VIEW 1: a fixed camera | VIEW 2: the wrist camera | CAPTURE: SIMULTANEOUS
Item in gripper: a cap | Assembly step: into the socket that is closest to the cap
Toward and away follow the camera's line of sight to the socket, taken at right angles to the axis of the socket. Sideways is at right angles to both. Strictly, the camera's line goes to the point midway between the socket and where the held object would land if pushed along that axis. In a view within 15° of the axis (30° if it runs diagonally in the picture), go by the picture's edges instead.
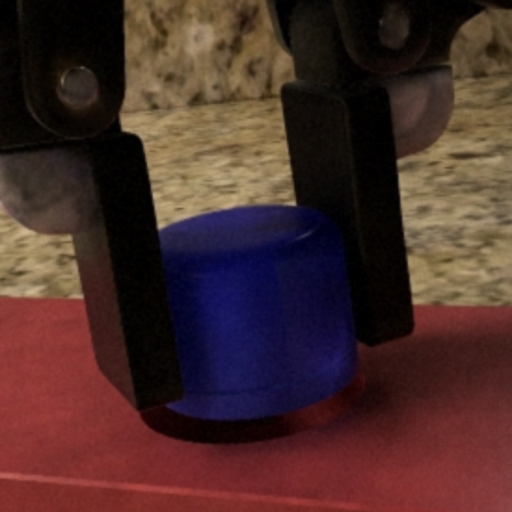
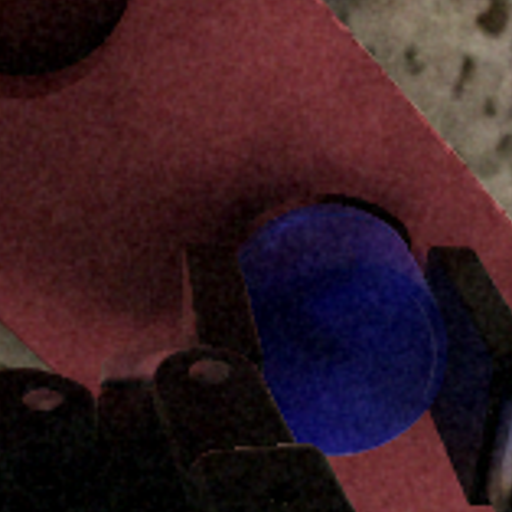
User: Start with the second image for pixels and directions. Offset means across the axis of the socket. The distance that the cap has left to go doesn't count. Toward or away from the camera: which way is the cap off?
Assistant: Toward the camera
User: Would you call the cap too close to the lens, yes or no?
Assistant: Yes
